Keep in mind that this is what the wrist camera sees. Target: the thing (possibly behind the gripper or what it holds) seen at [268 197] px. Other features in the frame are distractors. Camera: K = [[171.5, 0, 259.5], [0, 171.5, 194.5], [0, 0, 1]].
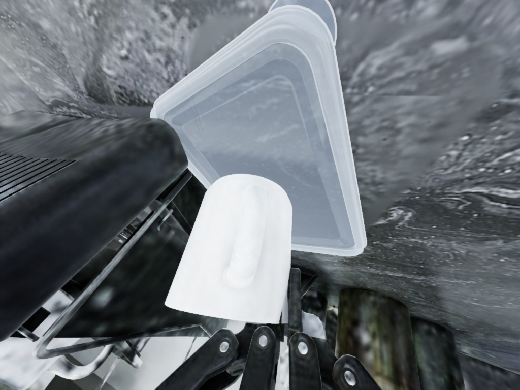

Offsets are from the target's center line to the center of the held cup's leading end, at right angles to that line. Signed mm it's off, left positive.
16.1 mm
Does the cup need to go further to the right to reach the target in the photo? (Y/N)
Y
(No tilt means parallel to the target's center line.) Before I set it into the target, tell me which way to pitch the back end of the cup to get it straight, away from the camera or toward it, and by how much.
Toward the camera by 4°
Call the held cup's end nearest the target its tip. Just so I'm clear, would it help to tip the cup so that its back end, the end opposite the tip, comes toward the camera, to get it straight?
Yes
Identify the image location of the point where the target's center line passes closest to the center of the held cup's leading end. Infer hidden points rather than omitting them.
(264, 206)
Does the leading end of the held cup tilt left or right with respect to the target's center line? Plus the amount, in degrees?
Left, 14 deg
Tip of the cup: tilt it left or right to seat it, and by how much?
Right by 14°
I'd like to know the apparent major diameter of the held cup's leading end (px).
76 px
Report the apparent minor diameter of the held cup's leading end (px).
38 px
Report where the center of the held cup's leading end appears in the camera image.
(250, 196)
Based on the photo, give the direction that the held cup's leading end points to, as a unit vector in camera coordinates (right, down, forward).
[0.12, -0.85, 0.51]
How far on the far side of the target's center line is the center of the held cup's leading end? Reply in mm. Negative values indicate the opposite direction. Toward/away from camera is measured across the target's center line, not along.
-4.6
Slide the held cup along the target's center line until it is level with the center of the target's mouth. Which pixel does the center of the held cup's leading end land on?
(254, 188)
